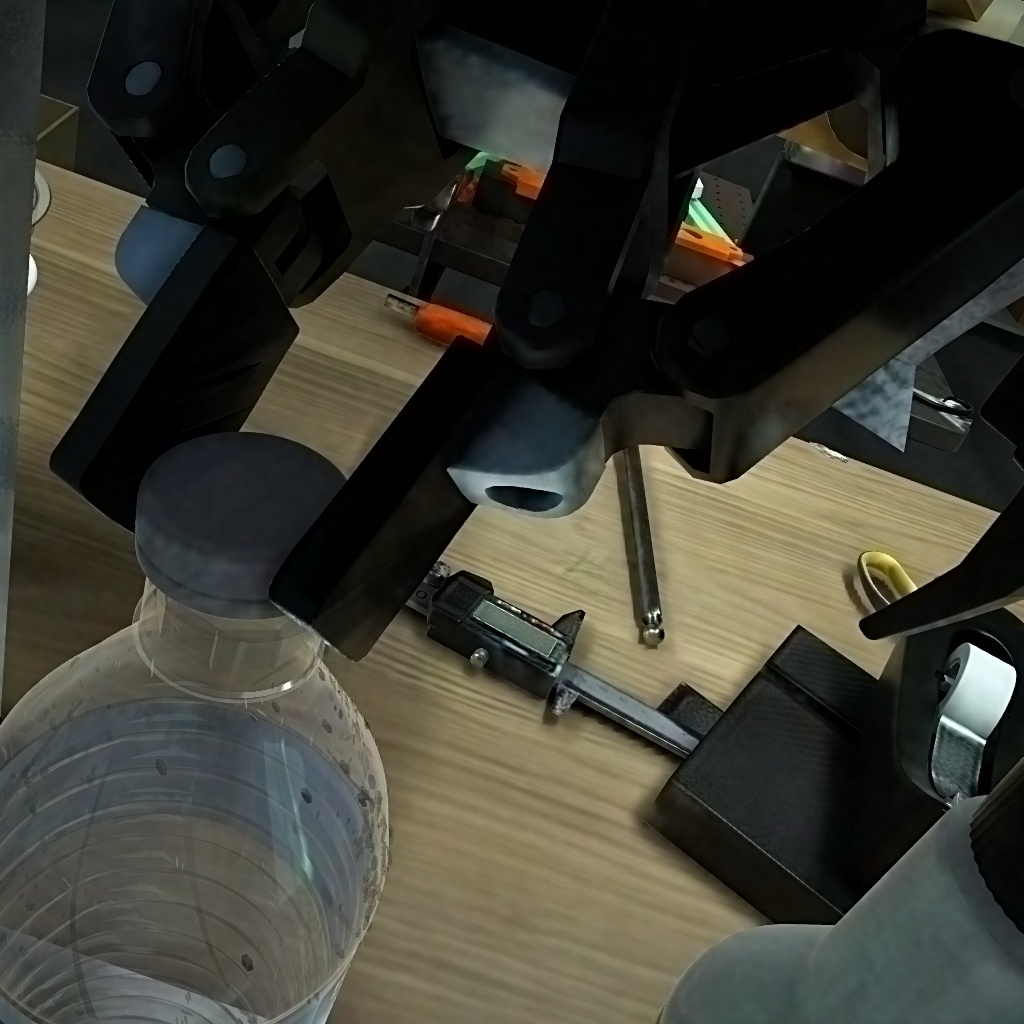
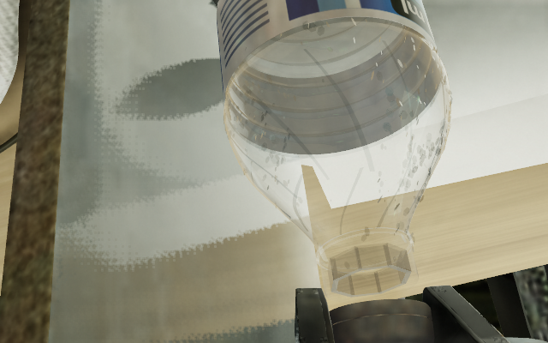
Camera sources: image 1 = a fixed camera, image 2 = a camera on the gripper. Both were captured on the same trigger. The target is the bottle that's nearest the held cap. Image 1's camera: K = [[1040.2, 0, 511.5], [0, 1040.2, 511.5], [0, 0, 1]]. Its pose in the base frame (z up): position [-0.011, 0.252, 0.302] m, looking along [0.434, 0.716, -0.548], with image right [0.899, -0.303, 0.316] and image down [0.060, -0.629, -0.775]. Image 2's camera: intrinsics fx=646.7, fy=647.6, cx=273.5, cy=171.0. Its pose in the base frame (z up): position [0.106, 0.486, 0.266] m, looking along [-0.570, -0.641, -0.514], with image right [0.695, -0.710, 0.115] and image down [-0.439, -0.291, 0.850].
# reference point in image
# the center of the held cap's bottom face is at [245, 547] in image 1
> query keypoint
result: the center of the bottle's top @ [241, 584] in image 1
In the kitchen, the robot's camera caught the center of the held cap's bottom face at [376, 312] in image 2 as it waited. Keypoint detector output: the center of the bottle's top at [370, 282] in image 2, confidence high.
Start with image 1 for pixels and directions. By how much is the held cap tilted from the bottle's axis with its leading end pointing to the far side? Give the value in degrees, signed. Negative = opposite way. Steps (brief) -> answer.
Leading end at [245, 547]
10 mm back along its center line: [251, 486]
If it were straight, that would be at [260, 485]
The difference has a component of 2.6 px to the near side
At about 4.84 px/mm, that's 2.6 / 4.84 = 0.5 mm
Its back end leans asin(0.5 / 10) = 3° that way, so its leading end points to the far side
So: 3

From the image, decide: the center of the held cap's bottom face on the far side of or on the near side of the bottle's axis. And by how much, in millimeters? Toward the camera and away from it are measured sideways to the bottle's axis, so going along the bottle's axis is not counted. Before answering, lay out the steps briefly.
Image 1: leading end at [245, 547], bottle at [241, 584]
Image 2: leading end at [376, 312], bottle at [370, 282]
Let g be the gap along the axis, d the offset away from image 1's camera, and s the offset to the right in image 1
s ≈ -0.6 mm
In image 1 it looks 4.7 mm out along the axis: 0.75 g + 0.66 d = 4.7
In image 2 it looks 7.6 mm out along the axis: 0.94 g - 0.32 d - 0.11 s = 7.6
Solving: g = 7.5 mm, d = -1.4 mm
So: 1.4 mm to the near side

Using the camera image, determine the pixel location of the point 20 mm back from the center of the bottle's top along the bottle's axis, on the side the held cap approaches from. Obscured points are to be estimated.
[270, 462]

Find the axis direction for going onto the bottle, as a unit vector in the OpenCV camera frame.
[-0.32, 0.77, 0.55]

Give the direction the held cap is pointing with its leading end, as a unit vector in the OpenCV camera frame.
[-0.22, 0.76, 0.61]

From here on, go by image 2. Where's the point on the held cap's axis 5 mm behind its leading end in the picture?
[379, 332]

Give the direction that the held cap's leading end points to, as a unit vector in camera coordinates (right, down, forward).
[-0.06, -0.90, 0.43]

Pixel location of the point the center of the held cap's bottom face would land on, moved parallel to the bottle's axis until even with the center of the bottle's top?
[370, 284]

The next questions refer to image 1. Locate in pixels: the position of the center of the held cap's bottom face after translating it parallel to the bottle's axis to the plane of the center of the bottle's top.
[235, 590]
